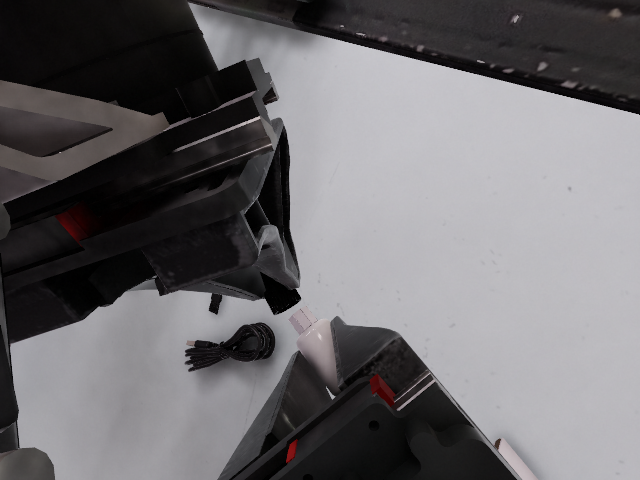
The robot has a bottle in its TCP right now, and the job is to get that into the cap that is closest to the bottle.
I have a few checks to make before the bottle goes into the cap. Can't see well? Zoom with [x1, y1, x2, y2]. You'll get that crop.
[220, 270, 350, 400]
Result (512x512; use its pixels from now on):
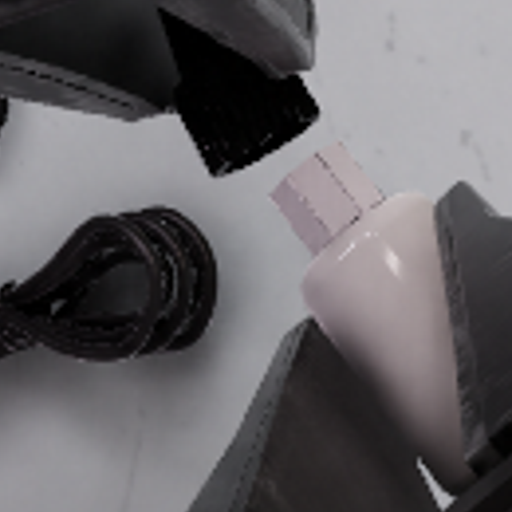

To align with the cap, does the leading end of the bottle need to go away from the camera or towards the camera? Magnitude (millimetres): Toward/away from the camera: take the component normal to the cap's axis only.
Can't tell exactly from this view: somewhere between 4 mm towards and 12 mm away. I'd look again from closer, or from another side.

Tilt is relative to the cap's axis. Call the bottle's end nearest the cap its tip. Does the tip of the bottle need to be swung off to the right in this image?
Yes.

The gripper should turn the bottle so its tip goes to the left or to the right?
So the tip goes to the right.

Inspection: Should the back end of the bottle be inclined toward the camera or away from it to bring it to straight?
The back end should be inclined 5° away from the camera.

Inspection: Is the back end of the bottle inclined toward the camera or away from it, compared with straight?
The back end is inclined 5° toward the camera.
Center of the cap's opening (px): (268, 146)
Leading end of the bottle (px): (306, 170)
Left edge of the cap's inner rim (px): (221, 174)
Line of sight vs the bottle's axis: 79°
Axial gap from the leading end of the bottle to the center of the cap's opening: 5 mm
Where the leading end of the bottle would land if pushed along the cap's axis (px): (286, 135)
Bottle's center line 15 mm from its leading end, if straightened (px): (366, 276)
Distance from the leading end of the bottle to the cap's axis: 3 mm
